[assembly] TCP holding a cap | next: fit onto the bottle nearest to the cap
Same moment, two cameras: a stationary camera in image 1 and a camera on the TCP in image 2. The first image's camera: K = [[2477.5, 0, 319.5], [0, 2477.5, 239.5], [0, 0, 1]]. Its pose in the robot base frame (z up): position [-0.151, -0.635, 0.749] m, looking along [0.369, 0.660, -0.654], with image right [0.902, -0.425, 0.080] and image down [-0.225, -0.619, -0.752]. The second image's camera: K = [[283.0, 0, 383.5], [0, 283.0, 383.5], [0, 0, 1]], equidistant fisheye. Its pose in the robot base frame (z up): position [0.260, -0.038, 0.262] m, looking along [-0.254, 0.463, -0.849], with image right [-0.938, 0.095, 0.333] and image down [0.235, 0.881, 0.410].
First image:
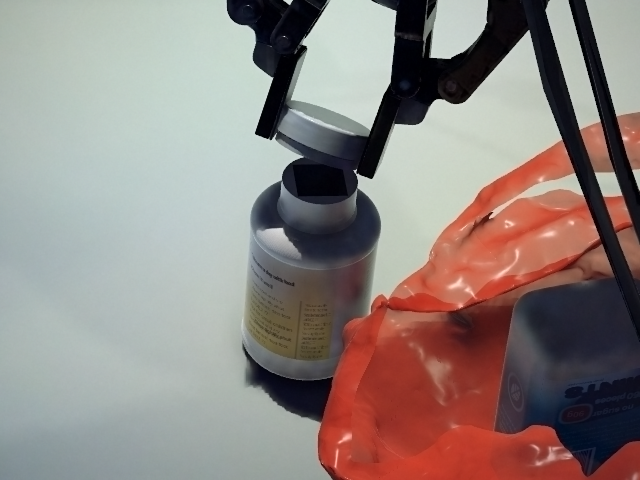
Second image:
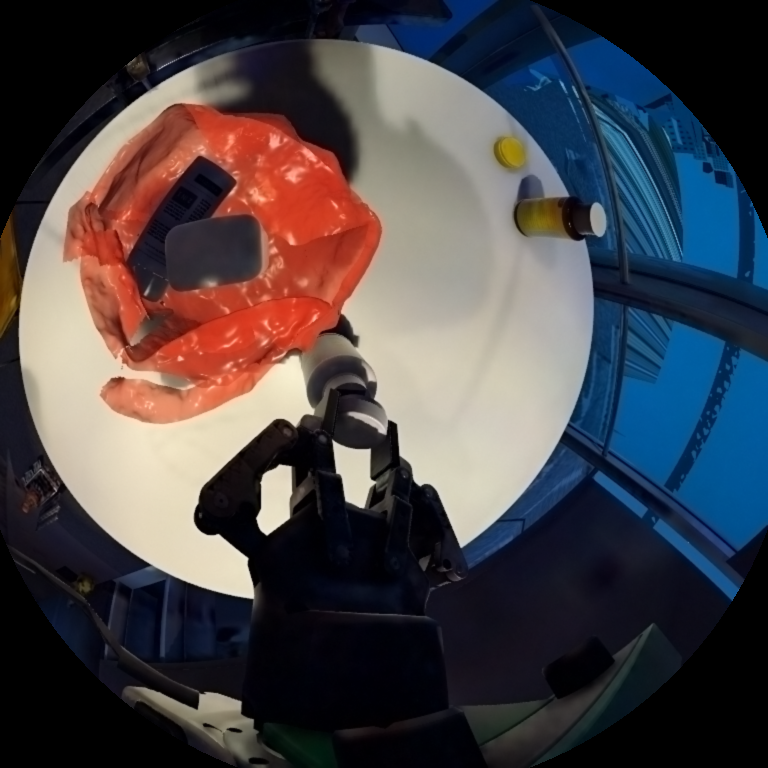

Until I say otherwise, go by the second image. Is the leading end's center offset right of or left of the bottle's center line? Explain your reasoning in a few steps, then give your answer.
Leading end at (358, 413), bottle at (349, 403)
Gap along the axis ≈ 14.8 mm
Pushed straight on, it lands at (353, 402)
Its miss has a component of 3.7 px right
Scale that way ≈ 1.42 px/mm
Offset = 3.7 / 1.42 = 2.6 mm
Final answer: Right
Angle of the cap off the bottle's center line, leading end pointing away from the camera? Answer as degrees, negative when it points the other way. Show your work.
Leading end at (358, 413)
10 mm back along its center line: (356, 425)
If it were straight, that would be at (362, 421)
The difference has a component of 2.0 px away from the camera
At about 1.28 px/mm, that's 2.0 / 1.28 = 1.6 mm
Its rear end leans asin(1.6 / 10) = 9° that way, so its leading end points toward the camera
Final answer: -9
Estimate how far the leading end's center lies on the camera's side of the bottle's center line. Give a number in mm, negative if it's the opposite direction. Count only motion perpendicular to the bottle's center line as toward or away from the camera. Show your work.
The second image: leading end at (358, 413), bottle at (349, 403)
The first image: leading end at (316, 153), bottle at (320, 179)
Let g be the gap along the axis, d the offset away from the second image's camera, and s the offset to the right in the second image
s ≈ 2.6 mm
In the second image it looks 8.7 mm out along the axis: 0.52 g + 0.85 d - 0.01 s = 8.7
In the first image it looks 10.8 mm out along the axis: 0.77 g + 0.46 d - 0.43 s = 10.8
Solving: g = 14.7 mm, d = 1.3 mm
Final answer: -1.3
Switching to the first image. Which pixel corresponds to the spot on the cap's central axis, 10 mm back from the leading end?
(324, 130)
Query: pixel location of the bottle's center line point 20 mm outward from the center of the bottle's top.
(323, 142)
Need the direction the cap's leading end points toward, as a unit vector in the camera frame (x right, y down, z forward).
[-0.35, 0.91, 0.22]
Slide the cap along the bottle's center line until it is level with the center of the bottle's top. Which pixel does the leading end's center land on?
(313, 180)
